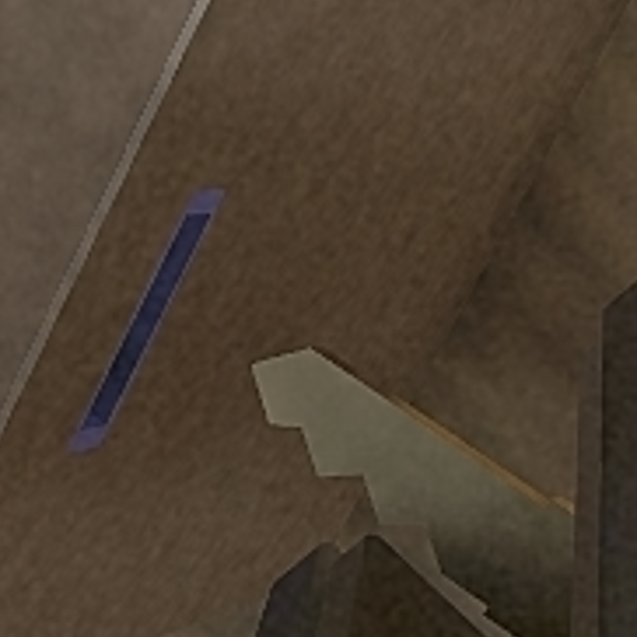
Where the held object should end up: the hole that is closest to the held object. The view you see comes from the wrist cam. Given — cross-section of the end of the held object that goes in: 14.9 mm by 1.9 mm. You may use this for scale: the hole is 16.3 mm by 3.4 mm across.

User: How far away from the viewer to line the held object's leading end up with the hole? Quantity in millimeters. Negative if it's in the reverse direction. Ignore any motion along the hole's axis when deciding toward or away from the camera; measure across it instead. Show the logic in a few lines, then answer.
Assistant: Leading end at (259, 361), hole at (145, 322)
Gap along the axis ≈ 9.5 mm
Pushed straight in, it lands at (144, 282)
Its miss has a component of 23.5 px toward the viewer
Scale that way ≈ 6.34 px/mm
Offset = 23.5 / 6.34 = 3.7 mm
=> 3.7

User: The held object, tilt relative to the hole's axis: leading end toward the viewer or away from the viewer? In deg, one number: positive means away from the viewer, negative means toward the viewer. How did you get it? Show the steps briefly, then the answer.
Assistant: Leading end at (259, 361)
20 mm back along its center line: (511, 543)
If it were straight, that would be at (518, 539)
The difference has a component of 2.8 px toward the viewer
At about 3.94 px/mm, that's 2.8 / 3.94 = 0.7 mm
Its back end leans asin(0.7 / 20) = 2° that way, so its leading end points away from the viewer
=> 2

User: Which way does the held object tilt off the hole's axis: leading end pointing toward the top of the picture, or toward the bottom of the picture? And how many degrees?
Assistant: Up, 1°

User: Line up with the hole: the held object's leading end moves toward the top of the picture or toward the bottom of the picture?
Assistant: Down
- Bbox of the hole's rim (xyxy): [80, 213, 211, 430]
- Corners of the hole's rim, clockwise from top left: (186, 214), (211, 213), (106, 424), (80, 430)
